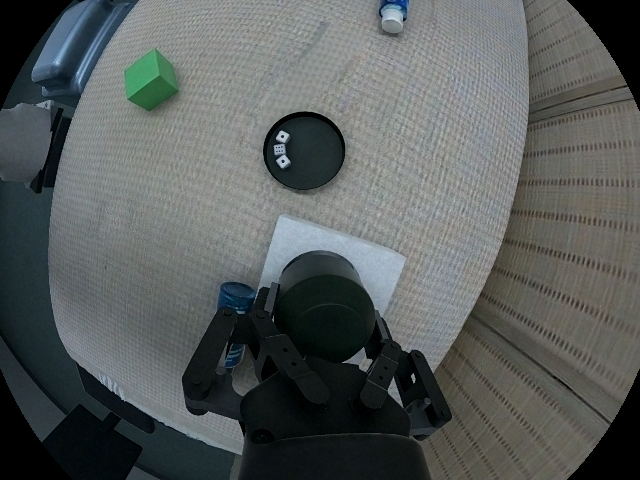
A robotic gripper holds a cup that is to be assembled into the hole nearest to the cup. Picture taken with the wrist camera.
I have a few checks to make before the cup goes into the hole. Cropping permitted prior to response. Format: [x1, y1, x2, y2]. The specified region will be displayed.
[250, 200, 420, 370]
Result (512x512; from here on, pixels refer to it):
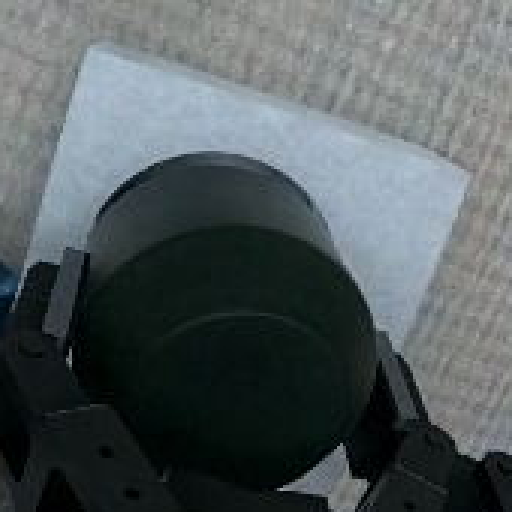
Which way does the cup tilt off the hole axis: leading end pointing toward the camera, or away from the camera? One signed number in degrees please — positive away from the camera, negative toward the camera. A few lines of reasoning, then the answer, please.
If it were straight, the cup would be seen about 22° from end-on
It's seen about 23° from end-on
Its rear end leans 23 - 22 = 1° away from the camera, so its leading end points toward the camera
Final answer: -1
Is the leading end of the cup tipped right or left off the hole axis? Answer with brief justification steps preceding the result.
Leading end at (208, 292)
50 mm back along its center line: (228, 374)
If it were straight, that would be at (216, 374)
The difference has a component of 12.7 px right
At about 4.45 px/mm, that's 12.7 / 4.45 = 2.9 mm
Its rear end leans asin(2.9 / 50) = 3° that way, so its leading end points left
Final answer: Left
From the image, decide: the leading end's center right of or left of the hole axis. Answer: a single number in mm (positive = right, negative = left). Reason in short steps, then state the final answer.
Leading end at (208, 292), hole at (210, 277)
Gap along the axis ≈ 8.1 mm
Pushed straight in, it lands at (208, 281)
Its miss has a component of 2.5 px left
Scale that way ≈ 3.33 px/mm
Offset = 2.5 / 3.33 = 0.8 mm
Final answer: -0.8
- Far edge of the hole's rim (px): (220, 388)
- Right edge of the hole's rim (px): (337, 264)
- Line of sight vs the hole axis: 21°
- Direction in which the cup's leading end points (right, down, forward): [-0.09, -0.15, 0.98]
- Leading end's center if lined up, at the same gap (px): (211, 287)
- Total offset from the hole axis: 1.5 mm
